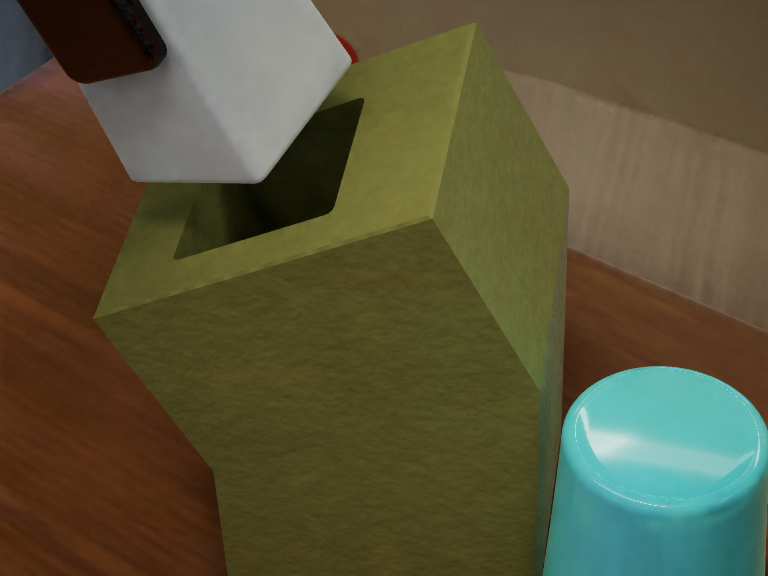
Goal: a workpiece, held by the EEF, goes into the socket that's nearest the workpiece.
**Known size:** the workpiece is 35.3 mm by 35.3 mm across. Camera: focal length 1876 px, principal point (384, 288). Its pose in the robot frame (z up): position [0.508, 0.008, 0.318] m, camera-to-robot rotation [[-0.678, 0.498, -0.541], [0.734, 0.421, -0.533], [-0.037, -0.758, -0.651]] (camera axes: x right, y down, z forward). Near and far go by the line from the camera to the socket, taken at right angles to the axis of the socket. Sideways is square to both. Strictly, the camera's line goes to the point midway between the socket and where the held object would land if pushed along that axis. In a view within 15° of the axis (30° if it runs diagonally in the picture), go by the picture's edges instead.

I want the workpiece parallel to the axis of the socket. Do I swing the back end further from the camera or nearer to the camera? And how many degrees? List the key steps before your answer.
If it were straight, the workpiece would be seen about 63° from end-on
It's seen about 62° from end-on
Its back end leans 63 - 62 = 1° nearer to the camera, so its leading end points further from the camera
Answer: 1° further

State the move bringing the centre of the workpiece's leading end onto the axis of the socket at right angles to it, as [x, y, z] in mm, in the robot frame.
[1.5, -0.3, -0.5]

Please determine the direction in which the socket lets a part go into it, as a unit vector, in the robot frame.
[-0.26, 0.34, -0.90]

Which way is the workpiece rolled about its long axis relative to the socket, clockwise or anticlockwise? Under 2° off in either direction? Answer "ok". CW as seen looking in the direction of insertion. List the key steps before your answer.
Across its leading end, its midline runs from (194, 185) to (289, 64)
Matched to the socket, that would run from (222, 181) to (262, 69)
So it's rolled about 22° clockwise
Answer: Clockwise

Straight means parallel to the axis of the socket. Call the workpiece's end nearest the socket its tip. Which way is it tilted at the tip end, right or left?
left

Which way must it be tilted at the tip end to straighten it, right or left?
right

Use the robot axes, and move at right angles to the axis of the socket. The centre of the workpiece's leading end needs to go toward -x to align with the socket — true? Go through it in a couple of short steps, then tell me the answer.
Move to the right ≈ -1.6 mm, along [-0.85, 0.36, 0.38]
Move further from the camera ≈ -0.3 mm, along [-0.46, -0.87, -0.20]
x: -1.6 × -0.85 + -0.3 × -0.46 = 1.5 mm
Answer: No

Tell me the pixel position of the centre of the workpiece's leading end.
(243, 123)

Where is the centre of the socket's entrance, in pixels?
(270, 177)

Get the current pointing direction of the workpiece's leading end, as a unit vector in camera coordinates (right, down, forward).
[0.43, 0.71, 0.56]

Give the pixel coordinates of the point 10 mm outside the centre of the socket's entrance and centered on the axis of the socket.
(244, 139)

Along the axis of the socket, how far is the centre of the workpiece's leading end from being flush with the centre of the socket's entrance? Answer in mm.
12.9 mm

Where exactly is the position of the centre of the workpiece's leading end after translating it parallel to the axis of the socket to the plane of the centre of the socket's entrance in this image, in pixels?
(276, 172)
